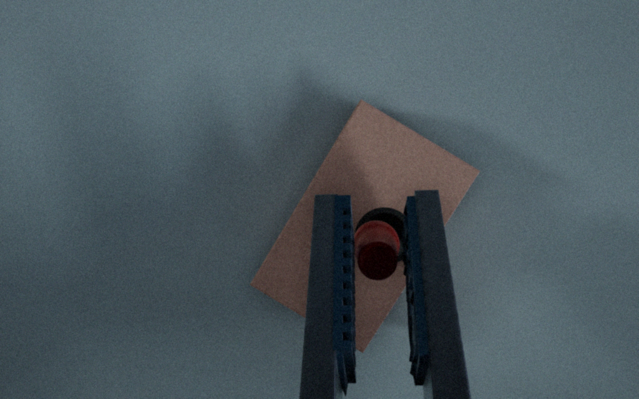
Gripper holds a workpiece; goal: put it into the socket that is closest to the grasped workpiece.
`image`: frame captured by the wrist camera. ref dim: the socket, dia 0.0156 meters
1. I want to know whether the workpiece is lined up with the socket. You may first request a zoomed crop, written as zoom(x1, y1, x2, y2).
zoom(320, 180, 440, 300)
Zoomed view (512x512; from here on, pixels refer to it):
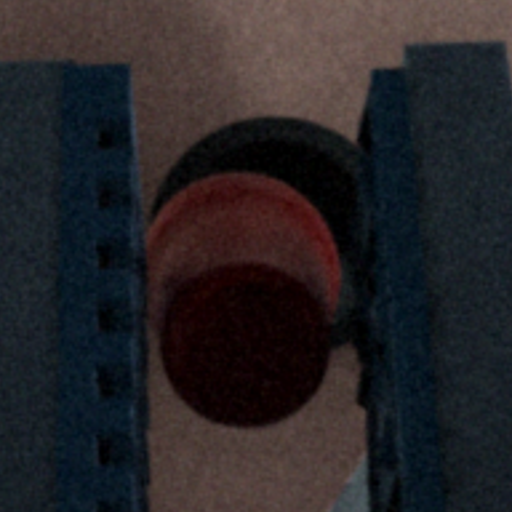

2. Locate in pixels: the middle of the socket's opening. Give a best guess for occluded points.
(274, 241)

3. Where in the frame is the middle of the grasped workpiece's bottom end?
(238, 268)

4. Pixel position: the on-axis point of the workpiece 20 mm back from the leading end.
(242, 313)

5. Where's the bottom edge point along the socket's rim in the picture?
(272, 341)

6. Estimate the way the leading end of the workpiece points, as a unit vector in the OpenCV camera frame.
[0.09, -0.07, 0.99]

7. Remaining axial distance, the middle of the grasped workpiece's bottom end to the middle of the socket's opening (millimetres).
Unclear when looking along the axis: roughly 5 to 24 mm. A look from the side would help.

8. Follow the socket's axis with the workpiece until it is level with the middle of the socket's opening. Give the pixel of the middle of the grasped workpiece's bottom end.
(235, 249)

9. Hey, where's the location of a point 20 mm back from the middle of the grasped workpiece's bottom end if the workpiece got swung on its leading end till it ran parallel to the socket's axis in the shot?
(248, 326)

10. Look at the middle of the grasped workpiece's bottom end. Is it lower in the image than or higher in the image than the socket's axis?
lower

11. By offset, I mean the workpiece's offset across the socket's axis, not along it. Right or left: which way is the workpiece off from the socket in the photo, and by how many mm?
Left, 2.9 mm

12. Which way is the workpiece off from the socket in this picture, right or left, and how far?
Left, 2.9 mm

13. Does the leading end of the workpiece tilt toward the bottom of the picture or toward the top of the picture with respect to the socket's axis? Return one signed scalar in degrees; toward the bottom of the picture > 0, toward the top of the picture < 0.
2

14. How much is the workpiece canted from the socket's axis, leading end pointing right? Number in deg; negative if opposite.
1
